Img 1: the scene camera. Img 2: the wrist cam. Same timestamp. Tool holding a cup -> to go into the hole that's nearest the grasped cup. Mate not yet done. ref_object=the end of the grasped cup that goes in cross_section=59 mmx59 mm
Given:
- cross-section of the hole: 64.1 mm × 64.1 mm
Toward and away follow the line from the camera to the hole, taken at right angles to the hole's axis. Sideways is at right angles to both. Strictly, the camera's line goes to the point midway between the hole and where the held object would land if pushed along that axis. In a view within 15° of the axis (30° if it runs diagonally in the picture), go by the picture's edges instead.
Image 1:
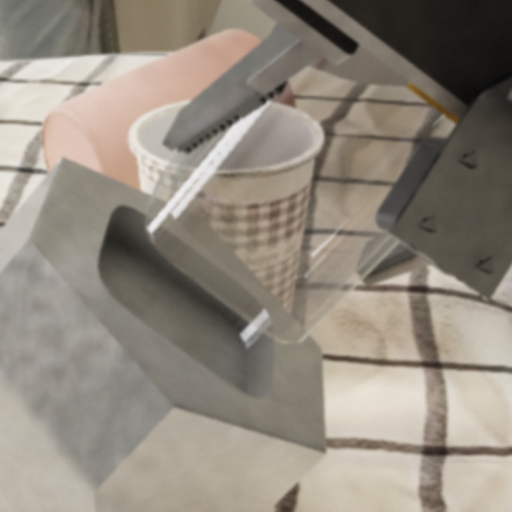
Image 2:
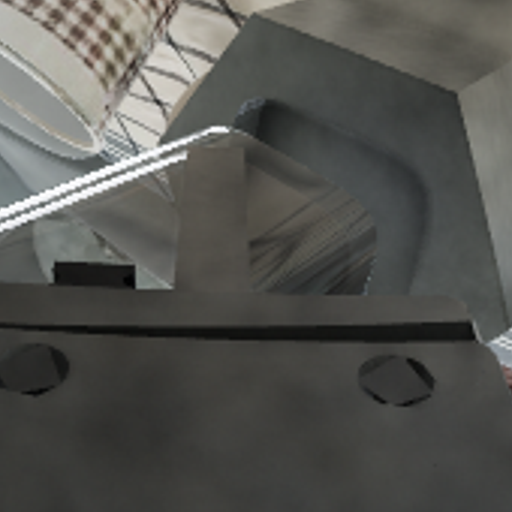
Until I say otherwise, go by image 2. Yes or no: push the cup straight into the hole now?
No. Turn the cup 3° counterclockwise, as seen from its rear end. Then guide it straight in.
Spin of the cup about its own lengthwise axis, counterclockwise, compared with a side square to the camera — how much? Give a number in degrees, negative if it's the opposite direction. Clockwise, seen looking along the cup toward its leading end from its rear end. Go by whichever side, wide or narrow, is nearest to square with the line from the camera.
35
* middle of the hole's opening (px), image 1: (190, 298)
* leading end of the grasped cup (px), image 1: (224, 260)
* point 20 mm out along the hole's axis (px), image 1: (233, 251)
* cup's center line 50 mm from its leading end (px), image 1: (334, 136)
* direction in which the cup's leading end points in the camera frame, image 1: [-0.63, 0.72, 0.29]
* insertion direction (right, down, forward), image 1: [-0.63, 0.71, 0.31]
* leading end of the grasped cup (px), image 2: (276, 249)
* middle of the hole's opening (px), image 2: (313, 228)
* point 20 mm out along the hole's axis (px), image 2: (268, 257)
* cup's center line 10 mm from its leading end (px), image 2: (252, 264)
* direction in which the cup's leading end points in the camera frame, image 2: [0.62, -0.31, 0.72]
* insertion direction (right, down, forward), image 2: [0.61, -0.30, 0.74]
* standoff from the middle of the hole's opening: 15.9 mm
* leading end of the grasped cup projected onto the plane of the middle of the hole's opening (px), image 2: (311, 226)
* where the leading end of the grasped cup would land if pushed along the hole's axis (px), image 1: (191, 297)
